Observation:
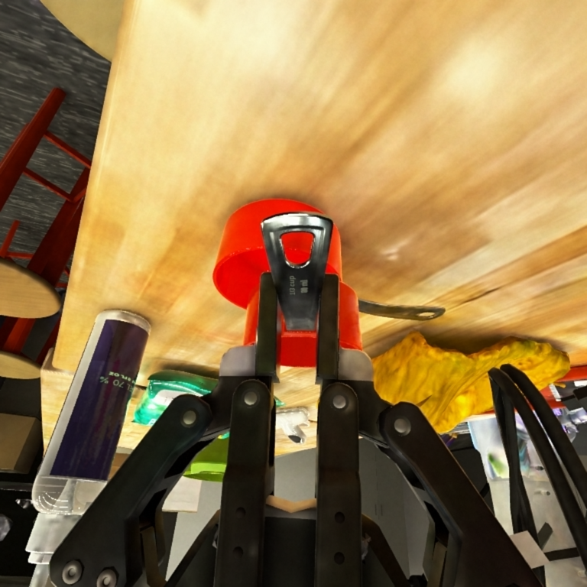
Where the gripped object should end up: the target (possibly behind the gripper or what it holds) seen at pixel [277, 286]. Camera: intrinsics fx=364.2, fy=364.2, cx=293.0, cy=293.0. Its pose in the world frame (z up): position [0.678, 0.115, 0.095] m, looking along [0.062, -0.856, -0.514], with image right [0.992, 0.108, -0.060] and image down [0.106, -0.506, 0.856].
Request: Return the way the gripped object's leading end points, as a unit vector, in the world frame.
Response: [-0.04, 0.11, -0.99]
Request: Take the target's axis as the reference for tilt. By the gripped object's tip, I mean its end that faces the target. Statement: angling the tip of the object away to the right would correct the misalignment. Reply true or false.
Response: true
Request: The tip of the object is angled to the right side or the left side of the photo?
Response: It is angled to the left side.
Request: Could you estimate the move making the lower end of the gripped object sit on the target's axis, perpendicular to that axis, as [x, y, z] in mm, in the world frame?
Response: [-14.7, -1.3, 0.0]
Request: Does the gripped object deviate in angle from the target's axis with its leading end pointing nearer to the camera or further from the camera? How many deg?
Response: Nearer, 7°
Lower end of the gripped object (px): [302, 297]
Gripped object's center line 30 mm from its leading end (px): [301, 349]
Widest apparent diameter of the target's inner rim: 123 px
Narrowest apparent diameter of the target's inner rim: 65 px
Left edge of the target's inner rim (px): [216, 282]
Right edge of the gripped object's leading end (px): [355, 299]
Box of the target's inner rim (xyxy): [216, 249, 338, 315]
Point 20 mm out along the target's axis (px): [274, 318]
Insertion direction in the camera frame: [0.06, -0.86, 0.51]
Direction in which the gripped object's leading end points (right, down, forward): [0.03, -0.91, 0.41]
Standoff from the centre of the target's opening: 5.7 mm
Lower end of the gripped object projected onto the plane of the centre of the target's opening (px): [303, 288]
